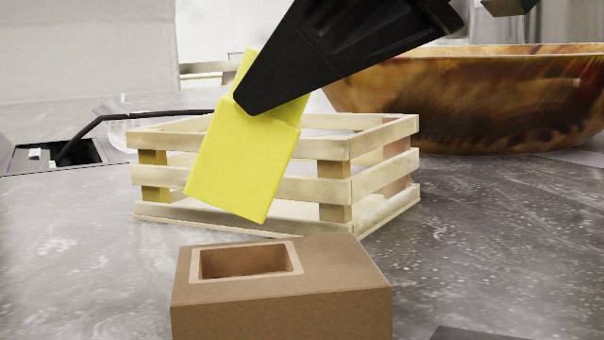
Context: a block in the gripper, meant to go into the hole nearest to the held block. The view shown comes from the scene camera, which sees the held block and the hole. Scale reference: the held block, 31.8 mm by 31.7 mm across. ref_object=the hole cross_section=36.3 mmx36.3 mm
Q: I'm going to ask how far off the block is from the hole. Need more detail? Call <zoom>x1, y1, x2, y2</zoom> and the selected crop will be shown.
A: <zoom>170, 50, 420, 300</zoom>
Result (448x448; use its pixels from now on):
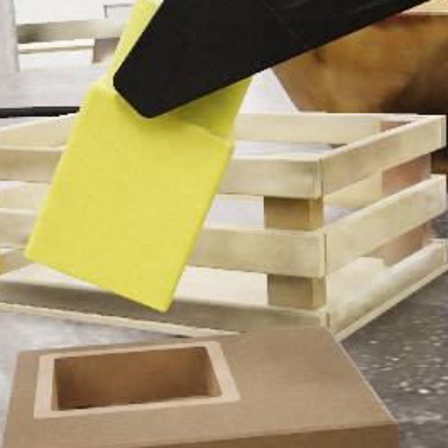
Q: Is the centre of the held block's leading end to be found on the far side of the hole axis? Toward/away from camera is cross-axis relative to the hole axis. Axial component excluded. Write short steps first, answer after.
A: Leading end at (103, 265), hole at (133, 376)
Gap along the axis ≈ 26.4 mm
Pushed straight in, it lands at (111, 380)
Its miss has a component of 2.7 px to the near side
Scale that way ≈ 1.46 px/mm
Offset = 2.7 / 1.46 = 1.8 mm
So: No
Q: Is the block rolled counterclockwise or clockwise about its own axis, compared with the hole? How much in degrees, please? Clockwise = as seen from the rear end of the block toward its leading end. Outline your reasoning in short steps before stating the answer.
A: Across its leading end, its midline runs from (35, 239) to (170, 292)
Matched to the hole, that would run from (34, 241) to (170, 289)
So it's rolled about 7° clockwise
So: 7° clockwise
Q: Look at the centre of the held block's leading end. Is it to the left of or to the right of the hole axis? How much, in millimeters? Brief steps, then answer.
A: Leading end at (103, 265), hole at (133, 376)
Gap along the axis ≈ 26.4 mm
Pushed straight in, it lands at (111, 380)
Its miss has a component of 23.1 px left
Scale that way ≈ 4.49 px/mm
Offset = 23.1 / 4.49 = 5.1 mm
So: 5.1 mm left
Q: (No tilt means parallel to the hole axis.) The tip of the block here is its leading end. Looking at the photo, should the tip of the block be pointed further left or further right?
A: It should be pointed further right.
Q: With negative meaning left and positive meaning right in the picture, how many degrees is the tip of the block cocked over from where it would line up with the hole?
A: -25°
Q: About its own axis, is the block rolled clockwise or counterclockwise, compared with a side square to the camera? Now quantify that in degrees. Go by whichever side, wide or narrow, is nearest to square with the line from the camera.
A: 1° clockwise
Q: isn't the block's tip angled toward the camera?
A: no
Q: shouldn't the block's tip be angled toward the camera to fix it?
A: yes
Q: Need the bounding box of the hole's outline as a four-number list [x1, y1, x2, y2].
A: [50, 345, 223, 411]
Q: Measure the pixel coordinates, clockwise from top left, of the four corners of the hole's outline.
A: (54, 358), (205, 345), (223, 396), (50, 411)
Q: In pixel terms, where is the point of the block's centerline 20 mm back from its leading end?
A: (136, 182)
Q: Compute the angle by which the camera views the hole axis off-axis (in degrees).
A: 71
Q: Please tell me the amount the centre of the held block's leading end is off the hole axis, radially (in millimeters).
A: 5.5
